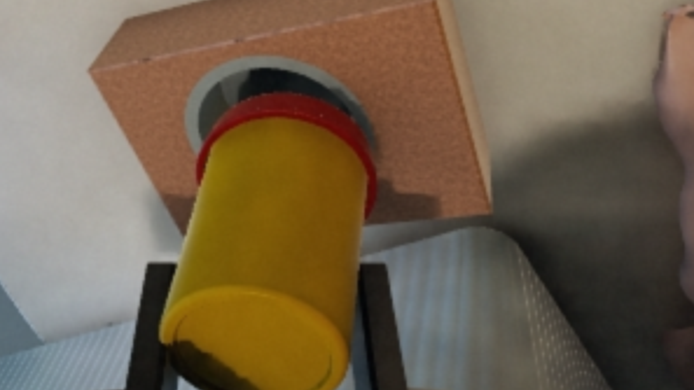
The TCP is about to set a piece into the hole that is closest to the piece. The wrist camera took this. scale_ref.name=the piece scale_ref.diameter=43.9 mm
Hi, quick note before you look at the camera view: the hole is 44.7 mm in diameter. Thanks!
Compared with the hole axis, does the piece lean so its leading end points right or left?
Left
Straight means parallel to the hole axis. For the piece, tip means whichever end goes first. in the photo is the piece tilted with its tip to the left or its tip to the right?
left
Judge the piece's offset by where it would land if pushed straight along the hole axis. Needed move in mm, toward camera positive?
-5.4 mm
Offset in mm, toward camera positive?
5.4 mm
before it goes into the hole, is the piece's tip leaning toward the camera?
no
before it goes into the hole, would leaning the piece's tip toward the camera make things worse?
no
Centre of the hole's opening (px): (277, 136)
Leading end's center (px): (289, 159)
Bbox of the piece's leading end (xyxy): [207, 90, 373, 220]
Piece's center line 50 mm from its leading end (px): (257, 324)
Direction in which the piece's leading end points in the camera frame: [0.15, -0.55, 0.82]
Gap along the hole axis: 13.2 mm
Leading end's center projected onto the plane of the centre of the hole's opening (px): (299, 127)
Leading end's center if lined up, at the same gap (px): (266, 168)
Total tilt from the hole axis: 4 deg
